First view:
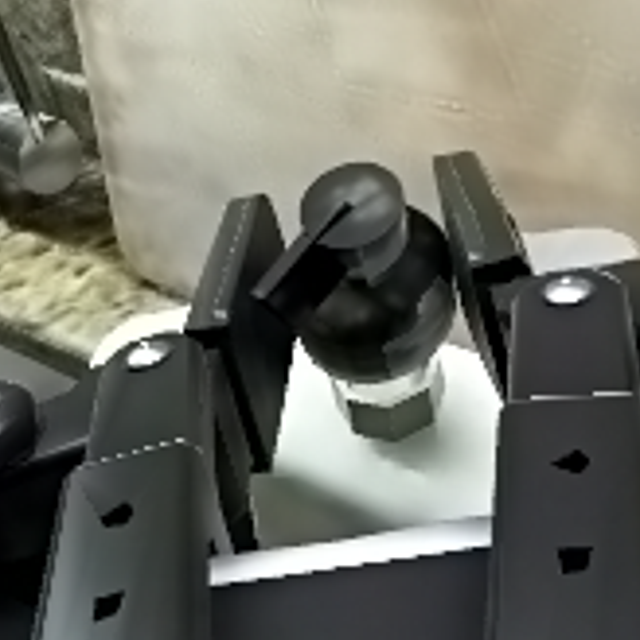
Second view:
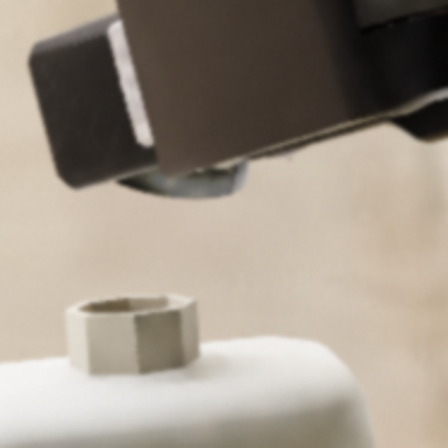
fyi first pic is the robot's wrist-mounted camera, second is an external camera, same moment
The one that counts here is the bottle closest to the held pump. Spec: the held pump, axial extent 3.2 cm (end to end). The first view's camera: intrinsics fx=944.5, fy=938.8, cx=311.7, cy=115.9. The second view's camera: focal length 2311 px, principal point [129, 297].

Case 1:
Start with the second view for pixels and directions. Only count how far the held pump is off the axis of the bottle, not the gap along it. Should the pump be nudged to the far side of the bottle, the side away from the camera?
Yes
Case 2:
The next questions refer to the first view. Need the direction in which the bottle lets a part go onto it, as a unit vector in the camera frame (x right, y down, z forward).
[0.17, 0.84, 0.52]
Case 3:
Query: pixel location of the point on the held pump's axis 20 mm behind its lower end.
[360, 244]
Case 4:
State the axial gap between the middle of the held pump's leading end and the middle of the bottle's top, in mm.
20.5
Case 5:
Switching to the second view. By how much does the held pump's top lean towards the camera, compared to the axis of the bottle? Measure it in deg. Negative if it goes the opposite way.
13
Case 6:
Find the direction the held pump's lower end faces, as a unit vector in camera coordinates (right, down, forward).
[-0.16, 0.92, 0.35]
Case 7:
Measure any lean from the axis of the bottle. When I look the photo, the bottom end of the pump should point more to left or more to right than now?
right
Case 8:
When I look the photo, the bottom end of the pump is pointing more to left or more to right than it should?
left
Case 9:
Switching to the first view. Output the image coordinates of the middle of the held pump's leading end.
[376, 311]
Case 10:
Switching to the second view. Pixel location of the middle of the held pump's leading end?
[168, 170]
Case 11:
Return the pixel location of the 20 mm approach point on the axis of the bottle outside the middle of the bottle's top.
[120, 174]
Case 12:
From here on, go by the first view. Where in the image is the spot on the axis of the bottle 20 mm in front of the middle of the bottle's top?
[367, 276]
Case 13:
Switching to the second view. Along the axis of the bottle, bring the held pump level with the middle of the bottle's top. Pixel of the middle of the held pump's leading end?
[178, 306]
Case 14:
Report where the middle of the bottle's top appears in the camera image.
[130, 305]
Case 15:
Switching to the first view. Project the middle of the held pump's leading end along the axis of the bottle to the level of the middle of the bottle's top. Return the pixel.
[393, 400]
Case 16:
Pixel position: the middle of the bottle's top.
[384, 362]
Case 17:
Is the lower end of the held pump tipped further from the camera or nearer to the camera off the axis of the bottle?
Further
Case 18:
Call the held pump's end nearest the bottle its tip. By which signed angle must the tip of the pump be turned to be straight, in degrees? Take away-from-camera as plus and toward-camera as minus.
-18°
